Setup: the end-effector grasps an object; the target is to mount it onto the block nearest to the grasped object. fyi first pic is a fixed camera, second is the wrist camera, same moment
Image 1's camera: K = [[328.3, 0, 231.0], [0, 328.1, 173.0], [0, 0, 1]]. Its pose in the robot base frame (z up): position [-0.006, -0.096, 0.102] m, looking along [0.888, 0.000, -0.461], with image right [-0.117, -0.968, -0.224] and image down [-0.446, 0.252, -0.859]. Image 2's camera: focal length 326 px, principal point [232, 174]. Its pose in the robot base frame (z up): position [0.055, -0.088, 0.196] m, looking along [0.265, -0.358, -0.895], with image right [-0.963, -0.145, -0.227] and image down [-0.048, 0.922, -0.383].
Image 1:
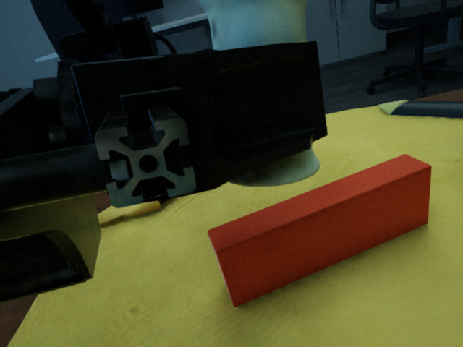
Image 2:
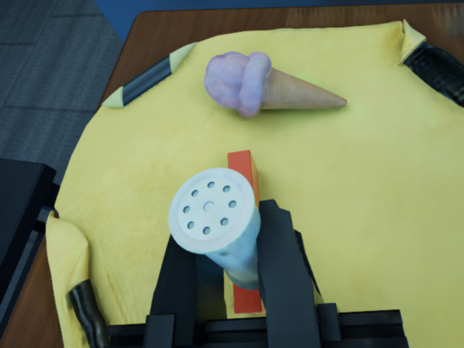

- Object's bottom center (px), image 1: [269, 170]
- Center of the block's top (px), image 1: [320, 197]
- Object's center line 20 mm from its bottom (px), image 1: [263, 103]
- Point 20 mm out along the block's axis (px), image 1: [315, 148]
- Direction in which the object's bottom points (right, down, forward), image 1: [0.11, 0.94, 0.32]
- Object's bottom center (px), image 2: [255, 254]
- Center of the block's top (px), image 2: [242, 223]
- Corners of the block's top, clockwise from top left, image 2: [227, 152], [250, 149], [262, 312], [233, 314]
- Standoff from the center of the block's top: 23.6 mm
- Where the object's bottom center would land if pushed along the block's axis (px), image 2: [262, 262]
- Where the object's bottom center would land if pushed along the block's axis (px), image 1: [281, 230]
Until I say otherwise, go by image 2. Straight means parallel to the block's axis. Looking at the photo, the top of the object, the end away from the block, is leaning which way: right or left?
left
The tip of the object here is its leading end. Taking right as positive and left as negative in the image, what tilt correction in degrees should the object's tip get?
-7.4°
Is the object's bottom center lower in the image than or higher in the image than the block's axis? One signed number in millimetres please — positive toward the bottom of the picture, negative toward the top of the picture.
20.3
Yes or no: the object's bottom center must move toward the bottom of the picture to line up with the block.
No
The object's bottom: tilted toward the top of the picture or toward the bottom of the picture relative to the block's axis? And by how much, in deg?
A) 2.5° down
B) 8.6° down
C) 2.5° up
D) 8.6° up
B
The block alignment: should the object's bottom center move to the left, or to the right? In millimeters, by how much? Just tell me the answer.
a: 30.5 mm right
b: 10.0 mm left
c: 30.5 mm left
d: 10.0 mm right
b
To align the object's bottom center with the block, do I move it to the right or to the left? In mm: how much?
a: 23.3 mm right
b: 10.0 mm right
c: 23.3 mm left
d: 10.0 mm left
d
